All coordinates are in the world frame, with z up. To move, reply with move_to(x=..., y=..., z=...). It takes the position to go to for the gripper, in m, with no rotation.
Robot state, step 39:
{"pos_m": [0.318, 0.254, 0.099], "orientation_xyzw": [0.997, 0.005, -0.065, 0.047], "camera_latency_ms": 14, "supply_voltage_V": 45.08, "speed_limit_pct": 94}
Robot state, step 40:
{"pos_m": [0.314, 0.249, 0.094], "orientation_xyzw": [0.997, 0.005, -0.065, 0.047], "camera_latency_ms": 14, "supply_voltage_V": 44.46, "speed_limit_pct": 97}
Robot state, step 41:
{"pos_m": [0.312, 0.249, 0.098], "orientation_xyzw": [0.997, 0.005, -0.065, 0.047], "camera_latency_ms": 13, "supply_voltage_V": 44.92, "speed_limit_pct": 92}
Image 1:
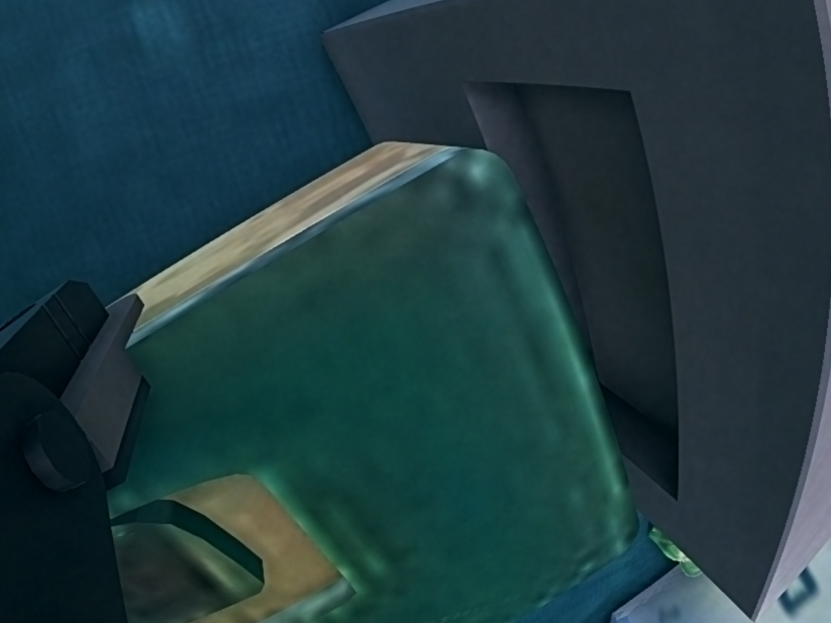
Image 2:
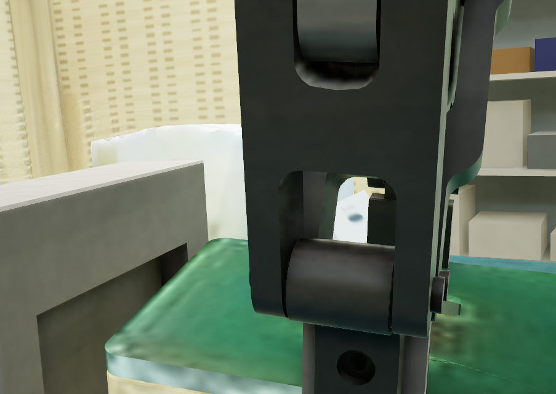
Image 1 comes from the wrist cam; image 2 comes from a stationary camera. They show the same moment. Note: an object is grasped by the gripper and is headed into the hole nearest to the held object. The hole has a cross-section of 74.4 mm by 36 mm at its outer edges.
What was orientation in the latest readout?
[0.997, 0.005, -0.065, 0.047]
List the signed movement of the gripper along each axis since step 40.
[-0.002, 0.000, 0.004]
